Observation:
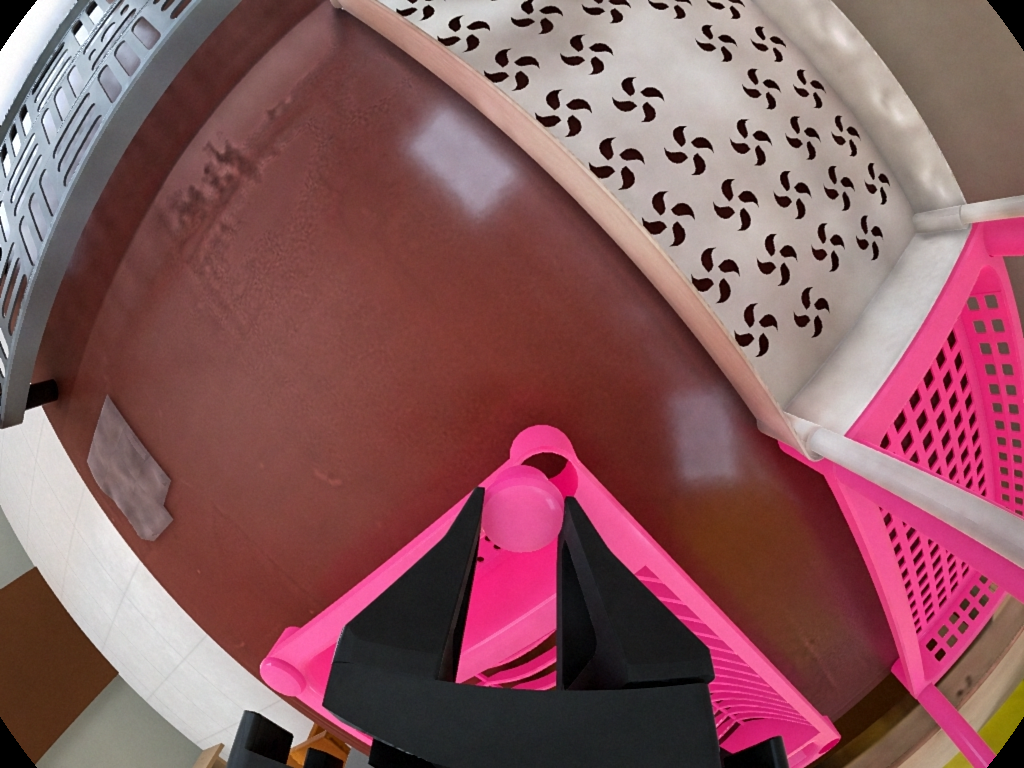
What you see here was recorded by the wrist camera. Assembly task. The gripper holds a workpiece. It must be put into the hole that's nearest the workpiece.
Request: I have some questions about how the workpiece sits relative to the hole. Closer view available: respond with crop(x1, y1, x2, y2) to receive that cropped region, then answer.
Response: crop(420, 360, 620, 560)
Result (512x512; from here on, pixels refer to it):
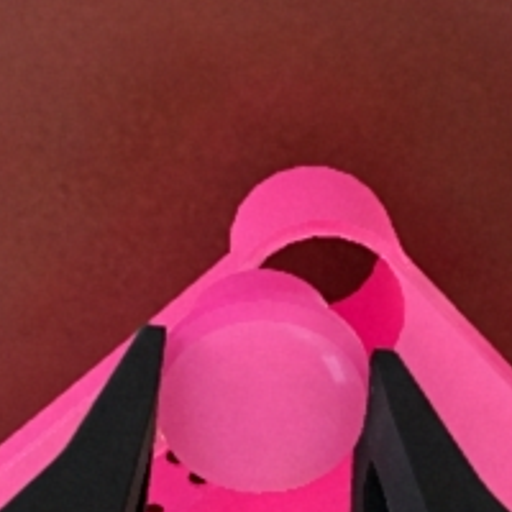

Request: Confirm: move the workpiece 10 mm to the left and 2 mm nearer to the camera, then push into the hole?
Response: Not yet. That move goes the wrong way. Swing the workpiece's back end 5° nearer to the camera, pivoting on its leading end. Shift the workpiece 10 mm to the right and 2 mm nearer to the camera. Then push it straight in.

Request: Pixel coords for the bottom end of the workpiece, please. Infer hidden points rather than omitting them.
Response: (259, 336)

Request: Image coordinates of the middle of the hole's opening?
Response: (323, 312)

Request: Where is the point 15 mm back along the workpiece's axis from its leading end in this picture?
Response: (261, 391)

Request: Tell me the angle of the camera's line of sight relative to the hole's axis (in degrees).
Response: 23

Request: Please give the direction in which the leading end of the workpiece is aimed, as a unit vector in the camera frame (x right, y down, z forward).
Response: [0.00, -0.25, 0.97]

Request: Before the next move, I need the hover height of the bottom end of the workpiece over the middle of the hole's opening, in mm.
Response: 2

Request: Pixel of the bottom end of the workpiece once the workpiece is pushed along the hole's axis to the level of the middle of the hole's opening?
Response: (259, 332)

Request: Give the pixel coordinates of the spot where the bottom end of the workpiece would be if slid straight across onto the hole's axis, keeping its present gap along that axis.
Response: (324, 316)

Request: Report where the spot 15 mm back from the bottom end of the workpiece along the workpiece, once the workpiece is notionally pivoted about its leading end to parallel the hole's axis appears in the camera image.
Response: (260, 382)
